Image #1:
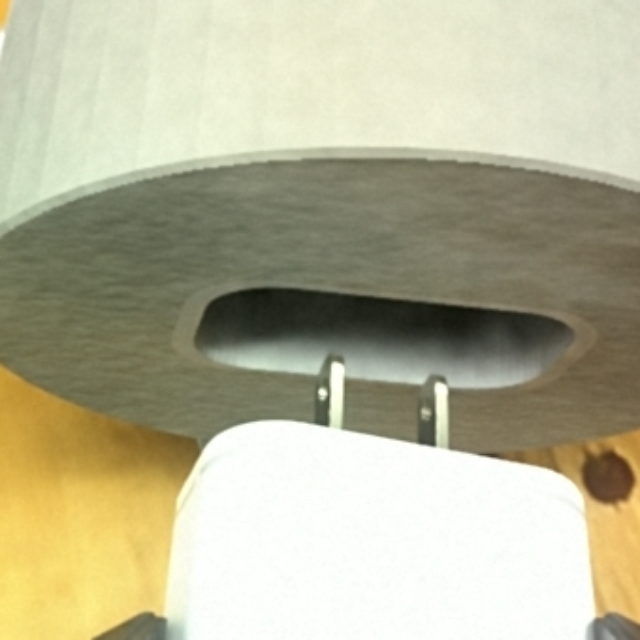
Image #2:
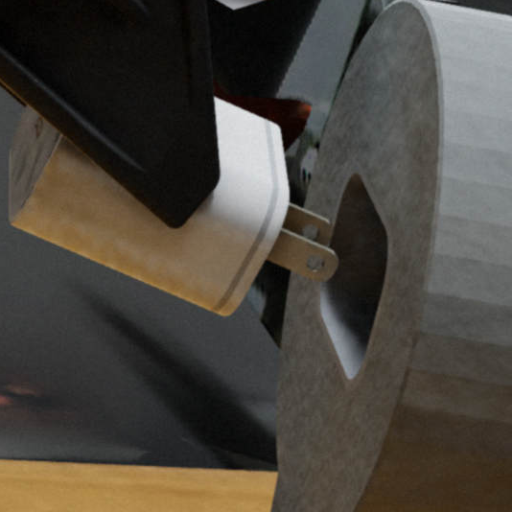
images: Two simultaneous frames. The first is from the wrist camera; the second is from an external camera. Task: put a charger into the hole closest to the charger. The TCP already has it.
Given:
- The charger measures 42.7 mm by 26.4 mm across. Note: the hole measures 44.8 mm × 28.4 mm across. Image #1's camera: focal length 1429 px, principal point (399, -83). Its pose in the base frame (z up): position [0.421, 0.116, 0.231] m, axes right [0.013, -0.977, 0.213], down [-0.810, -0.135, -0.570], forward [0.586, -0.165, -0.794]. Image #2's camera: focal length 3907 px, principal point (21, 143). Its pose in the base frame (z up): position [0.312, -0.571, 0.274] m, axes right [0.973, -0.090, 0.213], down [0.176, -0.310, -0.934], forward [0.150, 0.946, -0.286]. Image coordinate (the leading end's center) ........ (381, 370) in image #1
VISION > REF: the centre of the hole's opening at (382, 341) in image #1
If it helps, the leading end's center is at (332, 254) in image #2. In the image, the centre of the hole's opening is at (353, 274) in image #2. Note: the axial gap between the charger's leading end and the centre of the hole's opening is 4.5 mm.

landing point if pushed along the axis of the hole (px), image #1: (382, 333)
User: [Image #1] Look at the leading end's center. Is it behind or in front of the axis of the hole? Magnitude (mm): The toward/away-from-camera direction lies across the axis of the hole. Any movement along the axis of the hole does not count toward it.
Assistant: in front, 2.9 mm
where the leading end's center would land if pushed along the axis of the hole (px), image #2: (356, 258)
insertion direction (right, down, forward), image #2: [0.97, 0.18, 0.15]
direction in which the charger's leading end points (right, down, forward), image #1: [0.00, -0.66, 0.75]
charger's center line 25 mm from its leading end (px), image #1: (379, 584)
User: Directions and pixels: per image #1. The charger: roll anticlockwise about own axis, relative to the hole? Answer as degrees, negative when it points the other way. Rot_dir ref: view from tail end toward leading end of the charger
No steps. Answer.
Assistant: -6
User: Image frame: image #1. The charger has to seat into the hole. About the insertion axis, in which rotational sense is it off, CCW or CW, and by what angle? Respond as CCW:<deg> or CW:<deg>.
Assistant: CW:6
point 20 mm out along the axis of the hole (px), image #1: (378, 515)
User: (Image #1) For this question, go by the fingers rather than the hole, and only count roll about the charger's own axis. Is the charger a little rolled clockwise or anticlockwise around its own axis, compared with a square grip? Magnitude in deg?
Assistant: clockwise, 19 degrees
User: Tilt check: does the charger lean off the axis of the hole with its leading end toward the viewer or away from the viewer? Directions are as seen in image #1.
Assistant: away
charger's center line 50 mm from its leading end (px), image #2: (82, 145)
